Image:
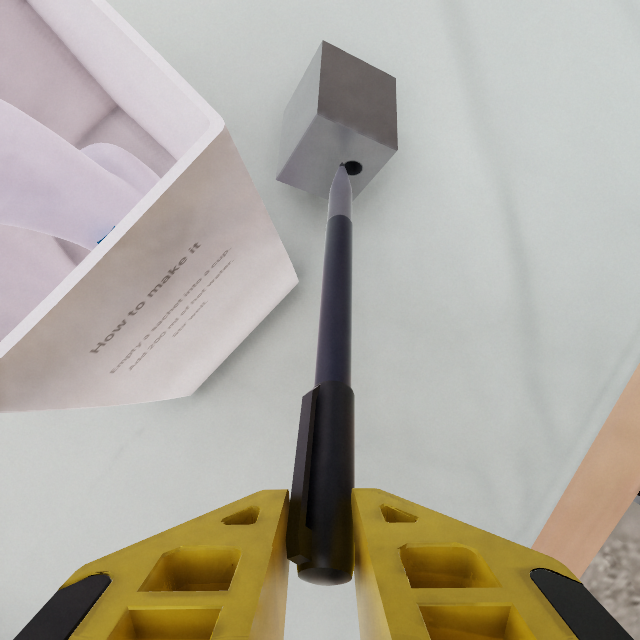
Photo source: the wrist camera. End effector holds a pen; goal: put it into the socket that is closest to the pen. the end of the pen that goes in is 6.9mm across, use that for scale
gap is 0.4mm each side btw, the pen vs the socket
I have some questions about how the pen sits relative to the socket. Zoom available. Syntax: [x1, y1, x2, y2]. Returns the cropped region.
[270, 130, 410, 270]
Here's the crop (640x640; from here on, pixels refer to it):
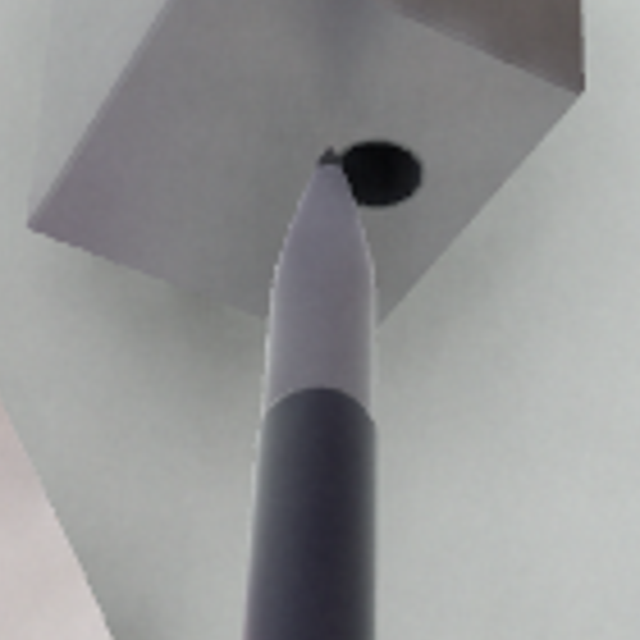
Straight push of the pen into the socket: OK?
No. Swing the pen's back end 17.5° to the far side, pivoting on its leading end. Move the pen 4.1 mm right and 5.6 mm to the far side. Then push it straight in.
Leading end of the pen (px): [329, 151]
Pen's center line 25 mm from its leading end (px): [321, 312]
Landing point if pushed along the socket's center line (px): [330, 125]
